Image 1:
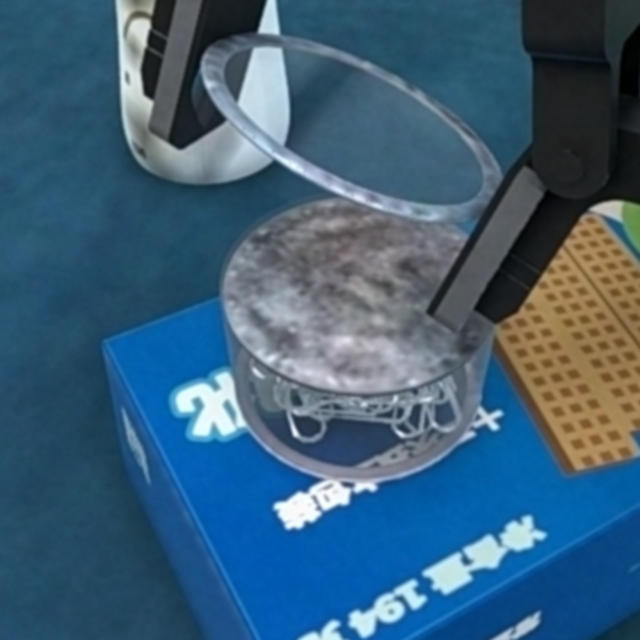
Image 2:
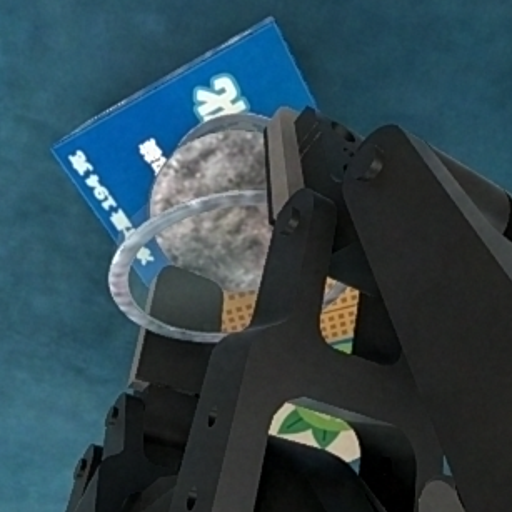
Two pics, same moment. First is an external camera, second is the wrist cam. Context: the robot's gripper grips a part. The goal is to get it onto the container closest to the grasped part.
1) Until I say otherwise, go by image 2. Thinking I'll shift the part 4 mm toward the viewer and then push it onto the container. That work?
No. That move goes the wrong way. Tilt the part's rear end 11° to the left and 23° toward the viewer, pivoting on its leading end. Move the part 4 mm away from the viewer. Then slide it straight on.
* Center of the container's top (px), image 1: (360, 284)
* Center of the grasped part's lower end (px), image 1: (344, 144)
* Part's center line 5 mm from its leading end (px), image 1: (355, 122)
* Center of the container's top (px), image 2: (238, 216)
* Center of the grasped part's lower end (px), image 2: (236, 260)
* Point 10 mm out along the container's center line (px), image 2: (236, 229)
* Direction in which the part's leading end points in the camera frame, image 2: [-0.15, -0.70, 0.70]
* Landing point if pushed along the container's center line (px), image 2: (241, 205)
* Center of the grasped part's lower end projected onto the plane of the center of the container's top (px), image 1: (342, 280)
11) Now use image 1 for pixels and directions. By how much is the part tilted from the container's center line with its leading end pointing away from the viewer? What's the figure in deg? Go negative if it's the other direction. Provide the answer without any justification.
-10
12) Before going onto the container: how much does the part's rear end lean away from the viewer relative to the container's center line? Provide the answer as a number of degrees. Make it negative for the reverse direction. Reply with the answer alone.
+10
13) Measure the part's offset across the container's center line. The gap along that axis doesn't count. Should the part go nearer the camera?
Yes
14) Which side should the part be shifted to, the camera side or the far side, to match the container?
The camera side, 1 mm.
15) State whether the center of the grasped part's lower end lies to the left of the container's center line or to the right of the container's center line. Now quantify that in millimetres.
Left, 4 mm
